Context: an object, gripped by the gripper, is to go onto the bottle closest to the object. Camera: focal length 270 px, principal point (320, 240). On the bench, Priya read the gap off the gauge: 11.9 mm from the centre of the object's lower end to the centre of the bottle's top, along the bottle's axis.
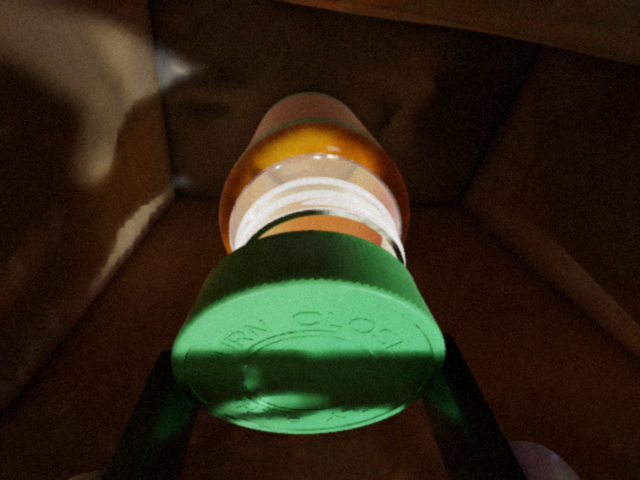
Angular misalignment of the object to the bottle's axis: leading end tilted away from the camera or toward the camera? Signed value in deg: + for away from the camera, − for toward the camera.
0
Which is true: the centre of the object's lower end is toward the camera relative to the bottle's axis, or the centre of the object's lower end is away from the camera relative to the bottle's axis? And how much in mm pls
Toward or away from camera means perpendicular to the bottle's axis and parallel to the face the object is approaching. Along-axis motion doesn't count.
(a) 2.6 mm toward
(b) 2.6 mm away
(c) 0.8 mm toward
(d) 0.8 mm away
b
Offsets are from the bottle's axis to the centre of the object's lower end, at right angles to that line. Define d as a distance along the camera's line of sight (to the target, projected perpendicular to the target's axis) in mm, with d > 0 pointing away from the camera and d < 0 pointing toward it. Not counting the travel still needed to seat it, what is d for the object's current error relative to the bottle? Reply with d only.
2.6
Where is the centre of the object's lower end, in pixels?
(310, 320)
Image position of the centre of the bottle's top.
(320, 287)
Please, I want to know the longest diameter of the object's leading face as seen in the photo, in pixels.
219 px
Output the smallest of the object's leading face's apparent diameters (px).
146 px
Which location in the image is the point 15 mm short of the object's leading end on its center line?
(311, 364)
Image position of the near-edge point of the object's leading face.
(304, 230)
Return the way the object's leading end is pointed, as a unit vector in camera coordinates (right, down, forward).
[-0.04, -0.57, 0.82]
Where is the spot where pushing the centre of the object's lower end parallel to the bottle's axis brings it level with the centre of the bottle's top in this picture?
(309, 293)
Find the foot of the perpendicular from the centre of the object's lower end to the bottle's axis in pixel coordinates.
(322, 314)
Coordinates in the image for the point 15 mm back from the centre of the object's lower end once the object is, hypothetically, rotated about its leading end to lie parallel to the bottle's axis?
(311, 364)
